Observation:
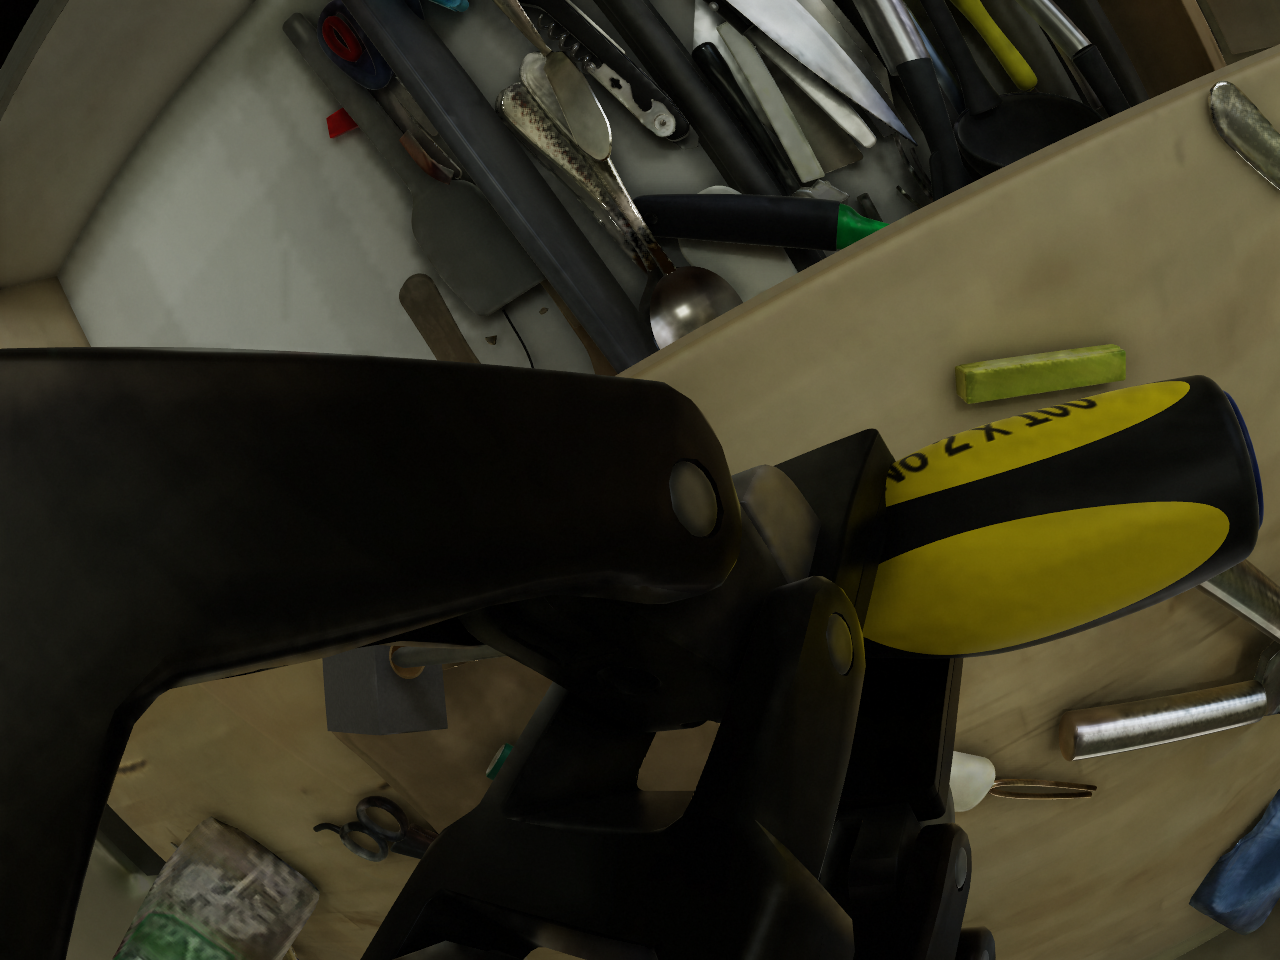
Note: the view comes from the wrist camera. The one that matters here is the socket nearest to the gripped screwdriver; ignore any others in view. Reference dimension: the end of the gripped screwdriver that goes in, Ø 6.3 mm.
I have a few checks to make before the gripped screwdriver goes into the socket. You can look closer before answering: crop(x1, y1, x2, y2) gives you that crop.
crop(330, 600, 450, 720)
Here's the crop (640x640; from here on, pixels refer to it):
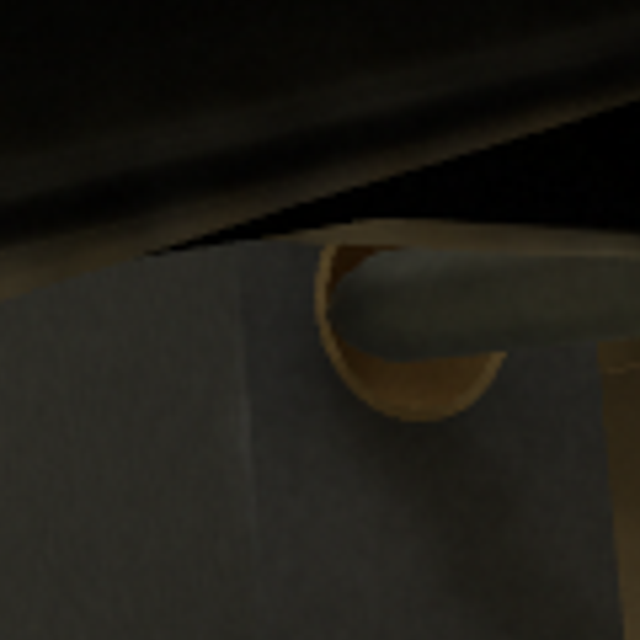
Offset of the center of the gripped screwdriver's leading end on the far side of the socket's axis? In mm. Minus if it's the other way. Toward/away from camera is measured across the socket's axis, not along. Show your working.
Leading end at [337, 313], socket at [414, 304]
Gap along the axis ≈ 1.6 mm
Pushed straight in, it lands at [322, 315]
Its miss has a component of 92.8 px nearer to the camera
Scale that way ≈ 14.36 px/mm
Offset = 92.8 / 14.36 = 6.5 mm
Answer: -6.5
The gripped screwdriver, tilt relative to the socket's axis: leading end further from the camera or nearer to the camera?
further
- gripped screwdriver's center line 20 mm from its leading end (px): [504, 292]
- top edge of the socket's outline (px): [400, 200]
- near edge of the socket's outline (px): [327, 314]
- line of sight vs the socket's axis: 34 degrees
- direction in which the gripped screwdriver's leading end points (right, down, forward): [-0.73, 0.28, 0.62]
